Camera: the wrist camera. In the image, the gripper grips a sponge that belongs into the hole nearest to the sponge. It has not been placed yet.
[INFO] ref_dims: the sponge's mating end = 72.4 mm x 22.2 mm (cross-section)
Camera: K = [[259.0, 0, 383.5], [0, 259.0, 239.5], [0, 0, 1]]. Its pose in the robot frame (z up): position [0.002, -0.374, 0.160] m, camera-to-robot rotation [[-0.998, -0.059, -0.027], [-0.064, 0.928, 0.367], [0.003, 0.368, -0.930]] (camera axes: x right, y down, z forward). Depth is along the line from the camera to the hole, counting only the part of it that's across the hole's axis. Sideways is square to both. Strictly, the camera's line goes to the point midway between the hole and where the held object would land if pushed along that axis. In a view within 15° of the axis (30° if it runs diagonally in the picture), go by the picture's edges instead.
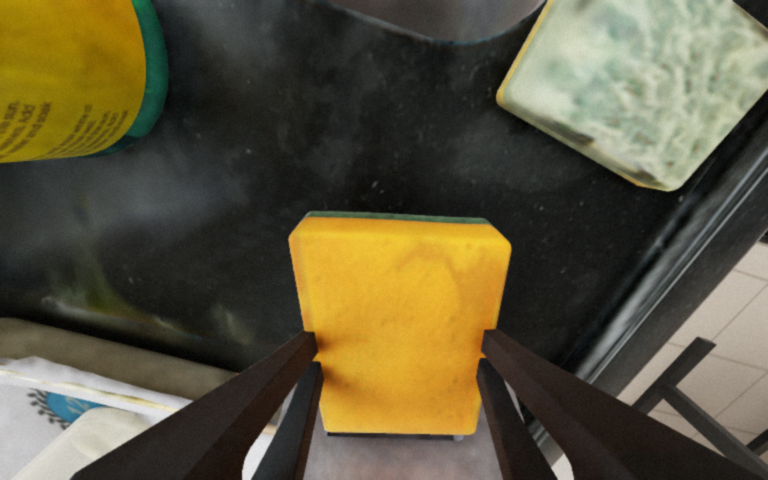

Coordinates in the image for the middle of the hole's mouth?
(393, 412)
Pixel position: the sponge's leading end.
(398, 412)
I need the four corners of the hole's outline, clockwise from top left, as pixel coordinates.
(329, 385), (455, 391), (464, 441), (321, 436)
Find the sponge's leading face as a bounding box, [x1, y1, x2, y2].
[324, 390, 474, 436]
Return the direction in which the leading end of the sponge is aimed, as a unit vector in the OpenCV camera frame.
[0.01, 0.90, 0.43]
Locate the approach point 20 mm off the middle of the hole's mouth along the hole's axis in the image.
(396, 399)
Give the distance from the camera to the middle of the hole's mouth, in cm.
17.1 cm
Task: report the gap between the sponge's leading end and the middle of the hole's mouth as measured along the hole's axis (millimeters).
12.4
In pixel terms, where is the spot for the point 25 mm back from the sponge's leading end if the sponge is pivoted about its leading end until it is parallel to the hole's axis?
(403, 394)
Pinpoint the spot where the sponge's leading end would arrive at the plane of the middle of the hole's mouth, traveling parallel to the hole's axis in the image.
(396, 419)
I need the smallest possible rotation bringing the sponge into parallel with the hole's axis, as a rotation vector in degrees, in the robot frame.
[-16, -1, -4]
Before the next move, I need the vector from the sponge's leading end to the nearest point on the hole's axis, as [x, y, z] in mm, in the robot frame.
[1.4, -1.1, -3.1]
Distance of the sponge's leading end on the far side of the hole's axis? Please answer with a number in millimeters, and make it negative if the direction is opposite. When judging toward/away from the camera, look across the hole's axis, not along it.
-2.6
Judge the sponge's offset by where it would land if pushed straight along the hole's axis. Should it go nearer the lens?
No
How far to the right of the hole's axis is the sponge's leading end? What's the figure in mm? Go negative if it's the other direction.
2.4
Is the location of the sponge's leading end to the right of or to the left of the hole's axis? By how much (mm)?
2.4 mm right
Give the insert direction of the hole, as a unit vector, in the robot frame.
[0.00, 0.94, -0.34]
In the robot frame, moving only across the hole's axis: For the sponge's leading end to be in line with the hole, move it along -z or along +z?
-z
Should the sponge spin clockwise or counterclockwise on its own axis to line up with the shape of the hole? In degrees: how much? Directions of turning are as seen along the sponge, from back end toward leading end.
1 deg counterclockwise
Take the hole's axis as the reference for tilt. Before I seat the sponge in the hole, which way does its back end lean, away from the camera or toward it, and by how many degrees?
Away from the camera, by 14 degrees.
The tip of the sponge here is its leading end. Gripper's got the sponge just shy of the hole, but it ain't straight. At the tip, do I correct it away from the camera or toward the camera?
Away
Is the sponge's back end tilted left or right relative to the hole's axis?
Left
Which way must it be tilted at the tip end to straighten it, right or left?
left
